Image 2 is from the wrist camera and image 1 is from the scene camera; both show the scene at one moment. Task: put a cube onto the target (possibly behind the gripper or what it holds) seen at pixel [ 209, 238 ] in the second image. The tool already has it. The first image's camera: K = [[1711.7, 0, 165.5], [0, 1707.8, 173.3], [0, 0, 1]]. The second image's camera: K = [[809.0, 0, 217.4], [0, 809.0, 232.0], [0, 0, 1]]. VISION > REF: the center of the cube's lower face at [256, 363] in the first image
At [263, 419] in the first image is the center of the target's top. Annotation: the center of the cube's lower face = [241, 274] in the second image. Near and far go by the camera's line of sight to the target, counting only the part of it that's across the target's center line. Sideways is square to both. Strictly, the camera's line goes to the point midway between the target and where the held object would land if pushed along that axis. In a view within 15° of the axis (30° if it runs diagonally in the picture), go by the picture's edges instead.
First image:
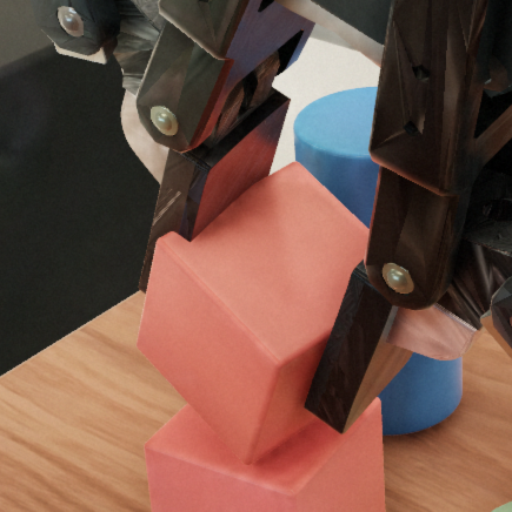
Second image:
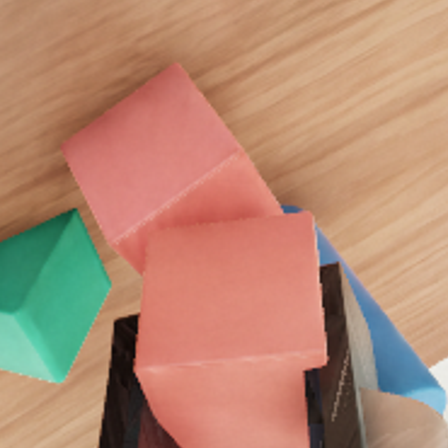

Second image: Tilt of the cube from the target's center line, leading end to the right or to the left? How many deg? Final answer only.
Right, 24 deg
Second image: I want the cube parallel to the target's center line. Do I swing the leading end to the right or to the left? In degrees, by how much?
Left, 24 deg
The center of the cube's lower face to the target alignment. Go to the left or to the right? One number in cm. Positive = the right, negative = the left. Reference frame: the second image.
-0.15
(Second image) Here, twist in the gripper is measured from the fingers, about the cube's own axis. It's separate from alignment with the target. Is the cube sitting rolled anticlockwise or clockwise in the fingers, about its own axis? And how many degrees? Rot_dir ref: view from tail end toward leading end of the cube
Clockwise, 12 deg
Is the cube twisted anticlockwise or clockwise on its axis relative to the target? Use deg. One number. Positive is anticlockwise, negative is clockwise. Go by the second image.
-16
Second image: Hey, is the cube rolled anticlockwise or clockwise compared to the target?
Clockwise
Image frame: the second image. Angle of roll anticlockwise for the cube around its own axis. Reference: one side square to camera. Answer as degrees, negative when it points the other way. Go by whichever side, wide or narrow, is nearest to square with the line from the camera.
+7
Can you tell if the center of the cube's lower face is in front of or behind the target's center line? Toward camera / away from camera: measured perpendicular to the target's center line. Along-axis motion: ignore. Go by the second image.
Behind
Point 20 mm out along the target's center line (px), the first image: [254, 318]
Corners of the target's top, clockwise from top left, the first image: [139, 443], [236, 353], [383, 396], [293, 495]
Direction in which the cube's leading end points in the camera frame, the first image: [-0.13, 0.65, 0.75]
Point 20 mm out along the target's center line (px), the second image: [257, 314]
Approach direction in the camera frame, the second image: [-0.43, -0.66, 0.62]
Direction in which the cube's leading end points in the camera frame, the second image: [0.00, -0.73, 0.69]
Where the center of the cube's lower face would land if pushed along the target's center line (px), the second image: [218, 238]
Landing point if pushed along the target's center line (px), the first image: [260, 413]
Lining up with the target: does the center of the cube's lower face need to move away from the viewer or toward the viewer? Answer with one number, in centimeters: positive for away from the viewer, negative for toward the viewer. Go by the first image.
-0.19
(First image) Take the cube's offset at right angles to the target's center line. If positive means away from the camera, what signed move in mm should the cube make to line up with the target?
-1.9 mm
